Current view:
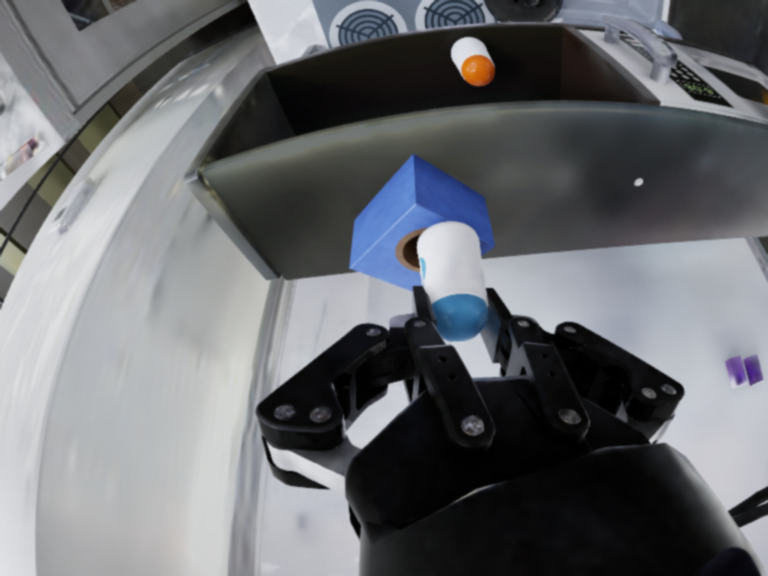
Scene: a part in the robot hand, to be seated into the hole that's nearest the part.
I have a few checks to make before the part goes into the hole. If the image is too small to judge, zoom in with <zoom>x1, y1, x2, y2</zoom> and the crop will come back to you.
<zoom>380, 150, 640, 410</zoom>
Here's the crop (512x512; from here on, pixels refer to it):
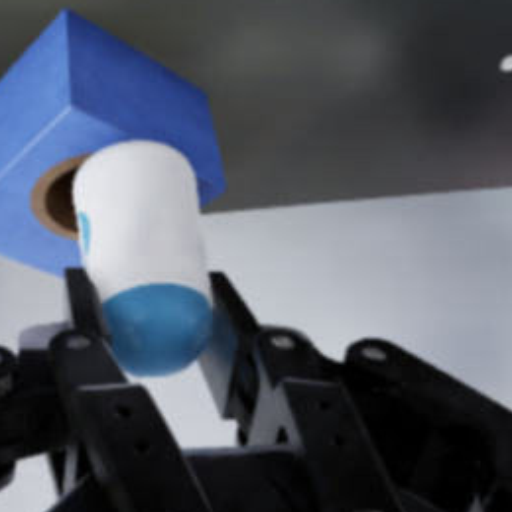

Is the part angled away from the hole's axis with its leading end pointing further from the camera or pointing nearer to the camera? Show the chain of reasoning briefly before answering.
Leading end at (133, 180)
50 mm back along its center line: (154, 333)
If it were straight, that would be at (147, 343)
The difference has a component of 9.0 px nearer to the camera
At about 1.8 px/mm, that's 9.0 / 1.8 = 5.0 mm
Its tail end leans asin(5.0 / 50) = 6° that way, so its leading end points further from the camera
Answer: Further

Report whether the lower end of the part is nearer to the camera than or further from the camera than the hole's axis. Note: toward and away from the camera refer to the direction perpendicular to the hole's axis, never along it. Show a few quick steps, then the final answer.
Leading end at (133, 180), hole at (105, 201)
Gap along the axis ≈ 3.6 mm
Pushed straight in, it lands at (132, 171)
Its miss has a component of 28.3 px nearer to the camera
Scale that way ≈ 2.13 px/mm
Offset = 28.3 / 2.13 = 13.3 mm
Answer: Nearer

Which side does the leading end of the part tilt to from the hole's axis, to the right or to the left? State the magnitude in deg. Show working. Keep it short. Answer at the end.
Leading end at (133, 180)
50 mm back along its center line: (154, 333)
If it were straight, that would be at (147, 343)
The difference has a component of 7.0 px to the right
At about 4.18 px/mm, that's 7.0 / 4.18 = 1.7 mm
Its tail end leans asin(1.7 / 50) = 2° that way, so its leading end points to the left
Answer: 2 degrees left

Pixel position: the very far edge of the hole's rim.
(109, 235)

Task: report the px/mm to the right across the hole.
3.3

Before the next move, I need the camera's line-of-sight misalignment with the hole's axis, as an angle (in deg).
53

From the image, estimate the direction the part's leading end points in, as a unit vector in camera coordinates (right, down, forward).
[0.02, -0.80, 0.61]
